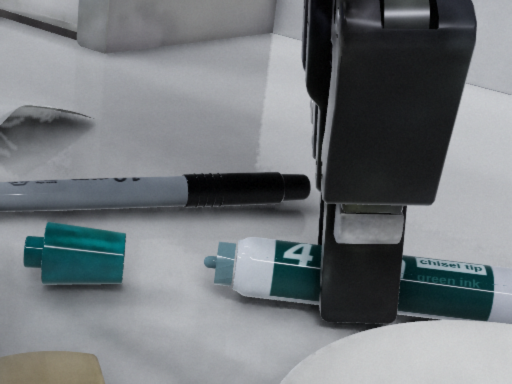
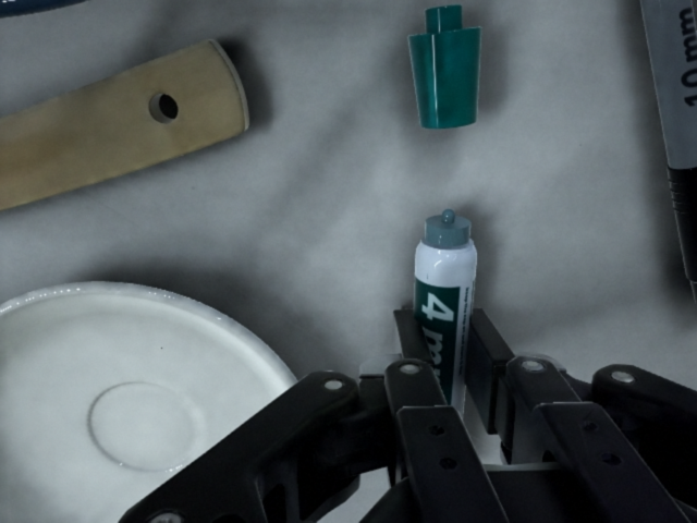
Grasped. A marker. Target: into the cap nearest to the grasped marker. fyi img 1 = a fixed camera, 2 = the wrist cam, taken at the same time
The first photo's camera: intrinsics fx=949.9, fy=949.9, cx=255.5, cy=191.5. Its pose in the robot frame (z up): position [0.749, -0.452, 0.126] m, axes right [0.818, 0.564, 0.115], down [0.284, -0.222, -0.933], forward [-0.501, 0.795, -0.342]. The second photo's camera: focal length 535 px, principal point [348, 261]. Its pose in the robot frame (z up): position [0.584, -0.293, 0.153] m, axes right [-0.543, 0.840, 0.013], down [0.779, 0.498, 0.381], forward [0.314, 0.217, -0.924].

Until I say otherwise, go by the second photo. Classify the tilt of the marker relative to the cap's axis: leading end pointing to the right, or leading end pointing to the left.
Right

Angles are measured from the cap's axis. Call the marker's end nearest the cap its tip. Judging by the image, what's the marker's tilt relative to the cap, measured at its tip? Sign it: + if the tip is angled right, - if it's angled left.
6°

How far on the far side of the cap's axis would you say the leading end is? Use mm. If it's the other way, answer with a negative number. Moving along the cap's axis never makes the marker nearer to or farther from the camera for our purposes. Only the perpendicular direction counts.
-1.6

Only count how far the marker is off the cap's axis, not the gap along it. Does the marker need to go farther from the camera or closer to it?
Farther from the camera, by 1.6 mm.
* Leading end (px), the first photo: [203, 261]
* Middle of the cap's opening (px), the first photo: [124, 258]
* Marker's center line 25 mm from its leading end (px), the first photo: [288, 271]
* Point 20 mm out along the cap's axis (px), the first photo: [193, 263]
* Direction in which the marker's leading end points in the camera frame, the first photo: [-0.99, -0.12, -0.02]
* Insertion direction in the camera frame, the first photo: [-0.99, -0.08, -0.12]
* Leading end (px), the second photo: [448, 208]
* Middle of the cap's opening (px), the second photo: [448, 123]
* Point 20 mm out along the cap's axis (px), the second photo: [451, 196]
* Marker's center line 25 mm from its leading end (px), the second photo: [443, 290]
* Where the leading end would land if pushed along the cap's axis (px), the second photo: [444, 124]
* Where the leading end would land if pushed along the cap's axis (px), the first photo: [124, 255]

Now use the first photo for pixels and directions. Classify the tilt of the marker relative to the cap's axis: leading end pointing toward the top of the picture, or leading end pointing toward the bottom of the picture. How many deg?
Up, 3°
